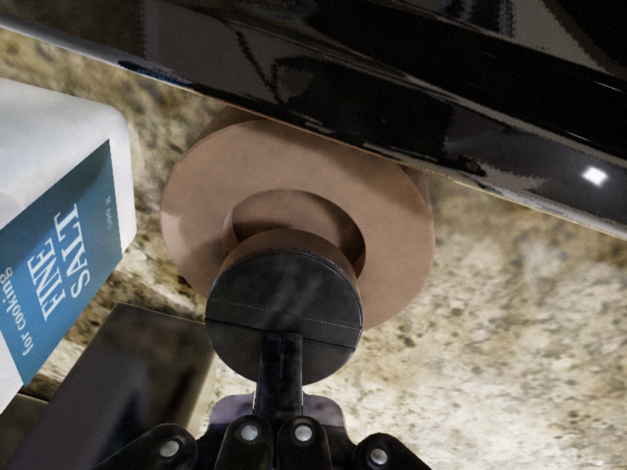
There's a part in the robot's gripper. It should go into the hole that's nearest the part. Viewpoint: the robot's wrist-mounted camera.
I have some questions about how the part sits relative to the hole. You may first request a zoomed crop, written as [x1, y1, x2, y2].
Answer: [140, 130, 450, 440]
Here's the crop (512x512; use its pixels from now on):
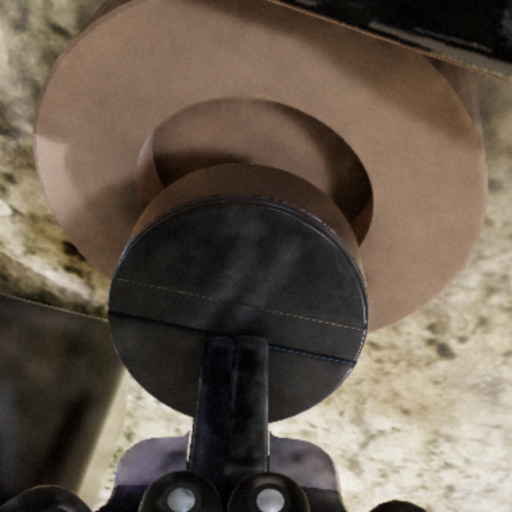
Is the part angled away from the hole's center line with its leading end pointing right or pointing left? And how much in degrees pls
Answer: Left, 4°
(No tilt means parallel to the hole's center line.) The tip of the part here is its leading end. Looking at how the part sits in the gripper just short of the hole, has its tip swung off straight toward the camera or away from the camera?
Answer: Its tip has swung 18° away from the camera.
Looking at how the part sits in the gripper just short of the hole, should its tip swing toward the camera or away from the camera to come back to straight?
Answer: Its tip should swing 18° toward the camera.
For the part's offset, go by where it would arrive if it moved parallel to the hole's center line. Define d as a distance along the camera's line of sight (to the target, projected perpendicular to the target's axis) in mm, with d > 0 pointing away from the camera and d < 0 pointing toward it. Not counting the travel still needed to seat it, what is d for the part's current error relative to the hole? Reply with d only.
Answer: 14.6
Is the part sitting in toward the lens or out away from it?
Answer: out
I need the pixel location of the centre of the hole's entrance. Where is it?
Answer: (252, 200)
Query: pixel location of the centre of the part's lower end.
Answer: (244, 271)
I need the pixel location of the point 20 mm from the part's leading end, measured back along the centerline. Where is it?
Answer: (238, 318)
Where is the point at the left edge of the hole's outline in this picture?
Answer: (135, 168)
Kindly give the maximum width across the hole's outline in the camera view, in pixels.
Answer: 241 px
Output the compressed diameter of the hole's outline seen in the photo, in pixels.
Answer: 181 px
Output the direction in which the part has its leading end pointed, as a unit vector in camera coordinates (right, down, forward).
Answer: [0.01, -0.37, 0.93]
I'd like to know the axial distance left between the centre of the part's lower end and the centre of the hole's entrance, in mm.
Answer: 8.7 mm
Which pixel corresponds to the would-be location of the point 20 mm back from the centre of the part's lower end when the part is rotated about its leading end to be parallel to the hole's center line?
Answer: (226, 338)
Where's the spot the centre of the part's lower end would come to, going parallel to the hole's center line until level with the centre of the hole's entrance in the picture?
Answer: (250, 245)
